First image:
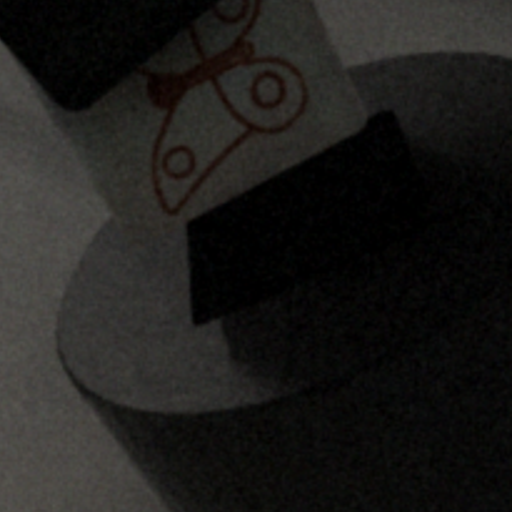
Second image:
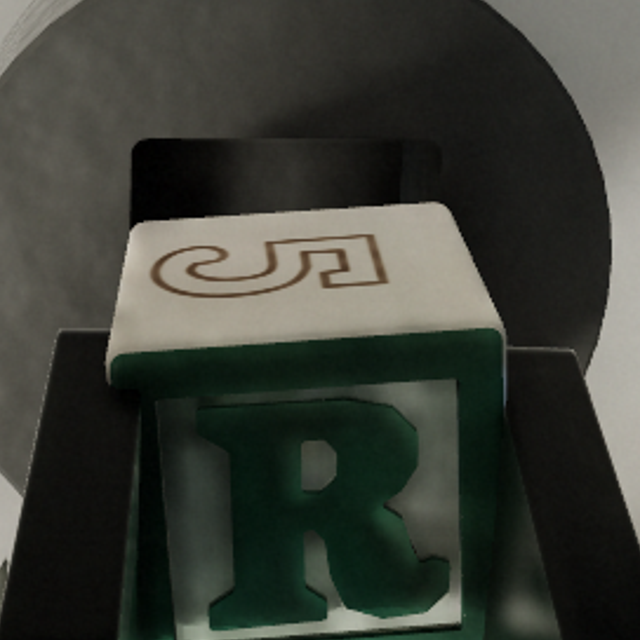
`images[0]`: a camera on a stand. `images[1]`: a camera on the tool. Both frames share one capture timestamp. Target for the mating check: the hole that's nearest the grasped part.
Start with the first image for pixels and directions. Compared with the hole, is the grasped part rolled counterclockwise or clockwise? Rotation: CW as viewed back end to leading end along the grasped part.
Counterclockwise
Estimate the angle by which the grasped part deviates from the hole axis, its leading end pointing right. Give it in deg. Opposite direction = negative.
1
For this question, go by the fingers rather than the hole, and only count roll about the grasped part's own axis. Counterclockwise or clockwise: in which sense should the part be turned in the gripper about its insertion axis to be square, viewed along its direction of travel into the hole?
Clockwise
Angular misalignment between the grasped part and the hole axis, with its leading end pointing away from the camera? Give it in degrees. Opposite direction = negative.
-6
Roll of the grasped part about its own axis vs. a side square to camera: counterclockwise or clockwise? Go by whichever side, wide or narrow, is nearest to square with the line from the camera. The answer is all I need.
Clockwise
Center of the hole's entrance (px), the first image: (298, 210)
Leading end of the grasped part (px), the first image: (237, 147)
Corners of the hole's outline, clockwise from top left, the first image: (185, 199), (392, 105), (439, 224), (191, 330)
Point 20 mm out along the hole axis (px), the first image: (230, 74)
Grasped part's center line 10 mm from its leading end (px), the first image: (198, 74)
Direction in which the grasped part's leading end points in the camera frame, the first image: [0.44, 0.73, 0.52]
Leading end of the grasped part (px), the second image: (297, 354)
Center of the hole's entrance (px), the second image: (283, 285)
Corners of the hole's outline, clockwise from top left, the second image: (128, 138), (442, 139), (424, 420), (127, 428)
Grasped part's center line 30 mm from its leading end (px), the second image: (312, 510)
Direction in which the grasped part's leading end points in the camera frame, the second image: [-0.06, -0.31, 0.95]
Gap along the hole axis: 11.4 mm
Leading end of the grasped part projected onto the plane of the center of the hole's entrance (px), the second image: (282, 314)
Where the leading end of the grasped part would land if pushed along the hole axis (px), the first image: (276, 220)
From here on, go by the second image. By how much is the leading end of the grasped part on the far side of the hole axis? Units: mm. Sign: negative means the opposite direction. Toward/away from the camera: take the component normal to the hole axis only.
3.0
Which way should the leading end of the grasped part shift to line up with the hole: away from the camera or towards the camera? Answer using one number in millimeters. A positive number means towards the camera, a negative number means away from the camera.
3.0
